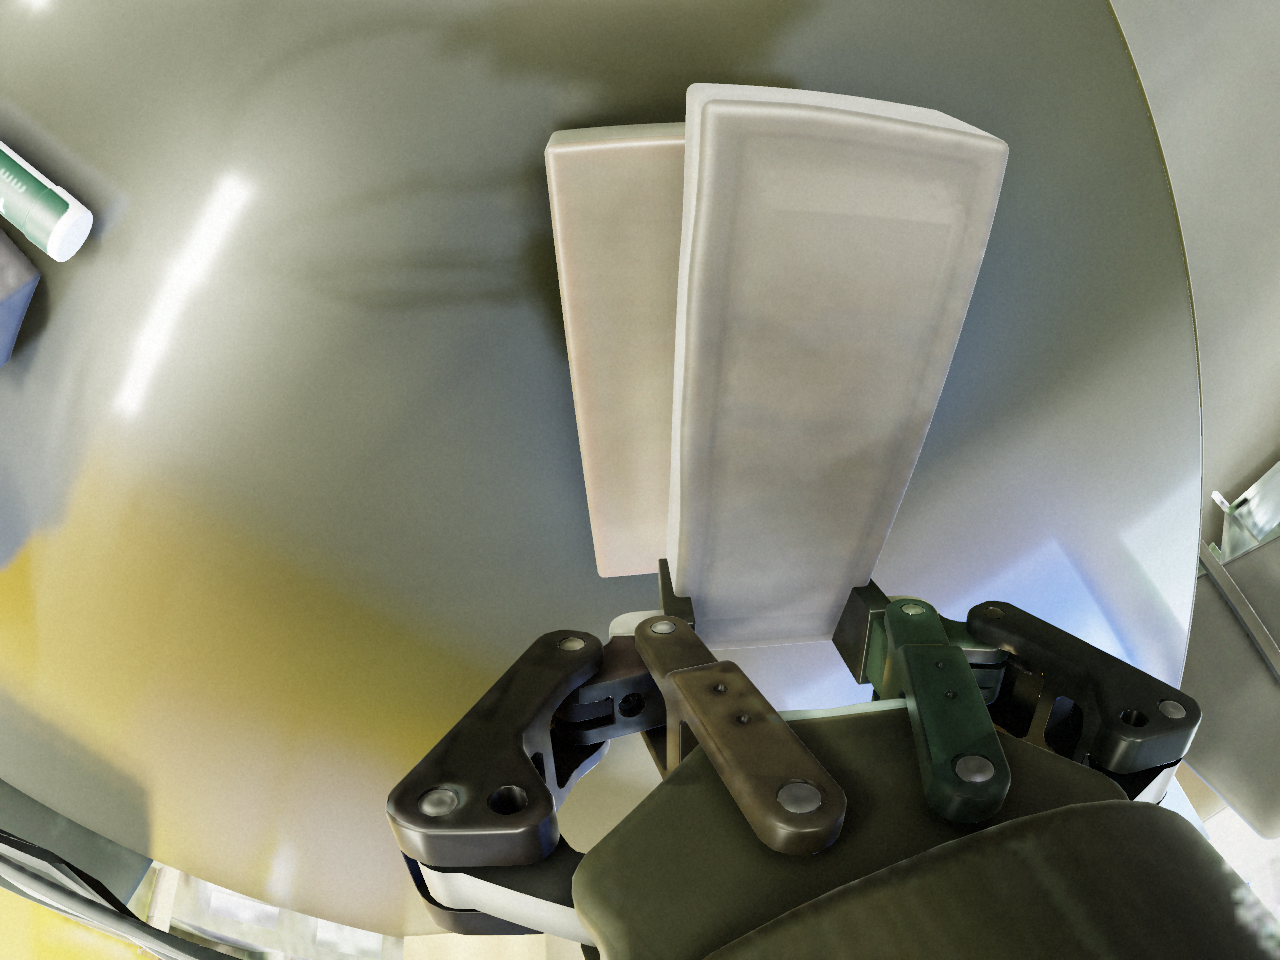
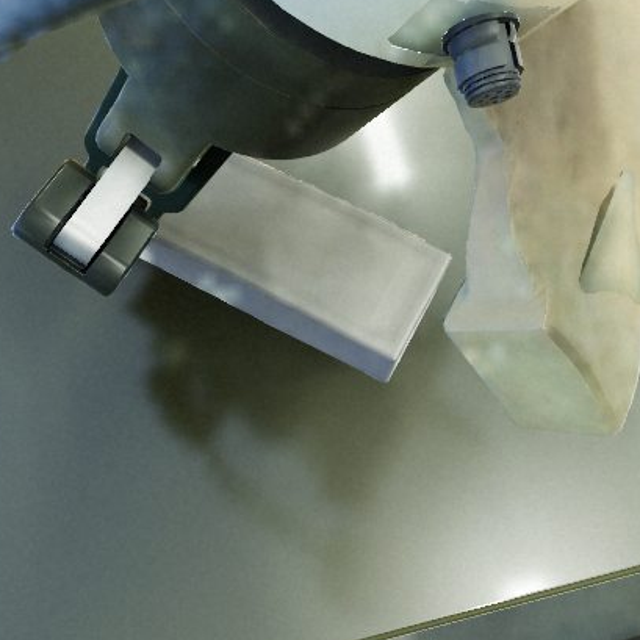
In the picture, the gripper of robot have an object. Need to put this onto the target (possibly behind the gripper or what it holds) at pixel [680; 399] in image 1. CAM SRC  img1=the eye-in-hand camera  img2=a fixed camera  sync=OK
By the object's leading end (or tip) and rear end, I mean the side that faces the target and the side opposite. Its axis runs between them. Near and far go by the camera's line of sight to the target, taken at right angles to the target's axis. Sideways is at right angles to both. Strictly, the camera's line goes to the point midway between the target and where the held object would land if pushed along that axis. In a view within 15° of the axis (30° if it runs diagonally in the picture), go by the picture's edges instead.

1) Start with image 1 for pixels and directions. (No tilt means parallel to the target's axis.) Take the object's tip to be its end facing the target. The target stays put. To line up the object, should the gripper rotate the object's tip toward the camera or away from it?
Rotate the tip 2° away from the camera.
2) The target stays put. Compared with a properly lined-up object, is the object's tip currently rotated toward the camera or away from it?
The tip is rotated 2° toward the camera.
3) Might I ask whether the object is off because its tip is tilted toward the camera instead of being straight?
Yes
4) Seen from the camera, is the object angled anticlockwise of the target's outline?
No
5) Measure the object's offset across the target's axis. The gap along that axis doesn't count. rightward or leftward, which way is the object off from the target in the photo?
rightward
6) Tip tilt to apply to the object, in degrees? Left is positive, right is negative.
+4°
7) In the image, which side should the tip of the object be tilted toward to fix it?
Left
